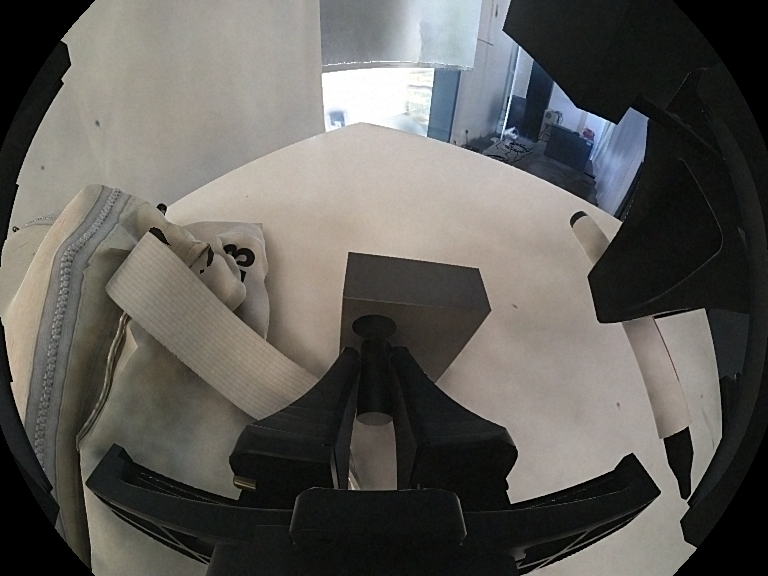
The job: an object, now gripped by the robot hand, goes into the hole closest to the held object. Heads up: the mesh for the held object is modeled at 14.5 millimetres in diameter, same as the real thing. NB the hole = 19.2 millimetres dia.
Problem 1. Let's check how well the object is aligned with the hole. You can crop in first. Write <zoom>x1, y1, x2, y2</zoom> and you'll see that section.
<zoom>240, 280, 430, 470</zoom>
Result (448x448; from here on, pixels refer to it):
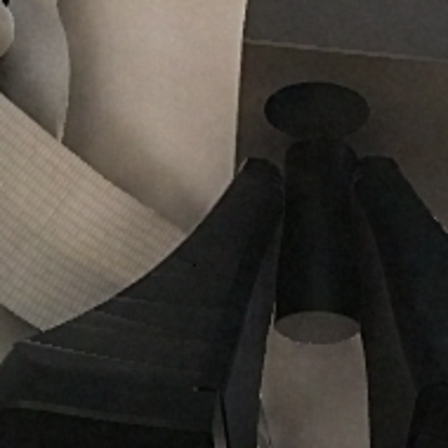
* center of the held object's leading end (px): (320, 160)
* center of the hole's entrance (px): (316, 112)
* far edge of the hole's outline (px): (316, 140)
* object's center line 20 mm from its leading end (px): (318, 249)
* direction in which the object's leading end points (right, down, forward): [0.00, -0.64, 0.77]
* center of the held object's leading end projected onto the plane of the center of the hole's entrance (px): (320, 144)
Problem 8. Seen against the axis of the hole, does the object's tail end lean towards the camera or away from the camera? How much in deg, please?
9 degrees towards
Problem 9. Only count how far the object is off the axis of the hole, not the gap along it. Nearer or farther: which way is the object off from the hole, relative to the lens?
Farther
